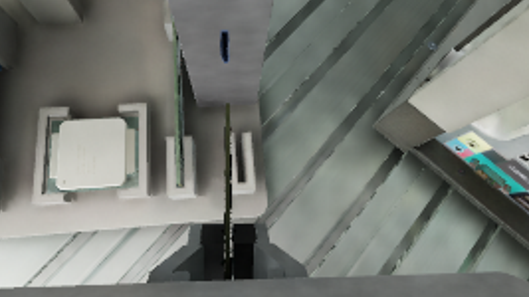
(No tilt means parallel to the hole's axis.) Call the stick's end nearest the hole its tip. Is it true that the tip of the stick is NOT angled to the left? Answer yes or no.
yes
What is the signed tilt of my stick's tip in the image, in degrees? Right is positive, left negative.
4°
